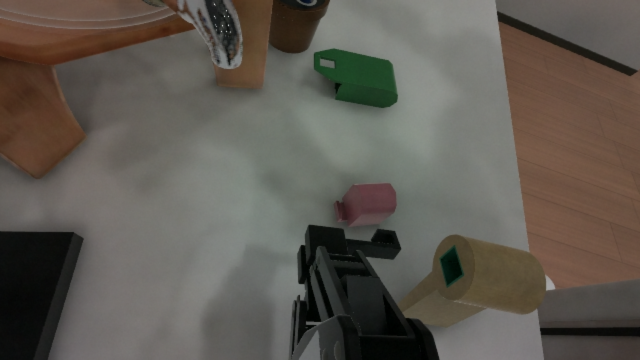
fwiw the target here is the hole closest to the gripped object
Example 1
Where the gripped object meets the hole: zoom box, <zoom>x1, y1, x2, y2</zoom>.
<zoom>290, 140, 510, 360</zoom>
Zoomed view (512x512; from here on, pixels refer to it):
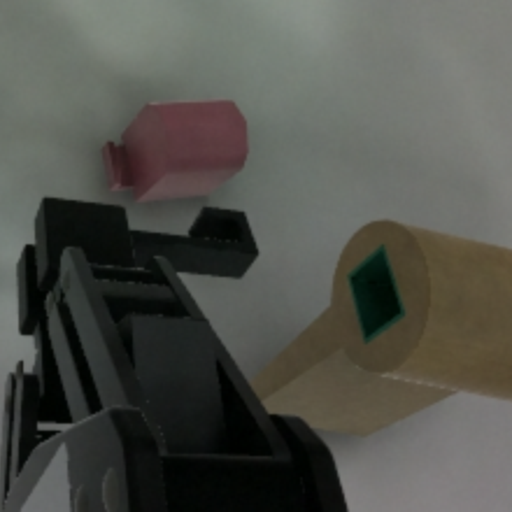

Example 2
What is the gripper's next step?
Tilt the gripped object's back end 6° up in the image and 4° away from the camera, pivoting on its leading end. Twist it 6° clockwise, as seen from its back end. Shift the gripped object 5 mm down in the image and 2 mm away from the camera. Then push it straight in.
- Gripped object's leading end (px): (243, 244)
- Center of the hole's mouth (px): (374, 293)
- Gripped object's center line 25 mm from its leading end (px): (144, 233)
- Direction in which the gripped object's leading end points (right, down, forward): [0.96, 0.16, 0.24]
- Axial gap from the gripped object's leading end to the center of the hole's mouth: 37 mm
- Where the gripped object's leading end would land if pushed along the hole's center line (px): (382, 276)
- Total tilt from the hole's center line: 7°
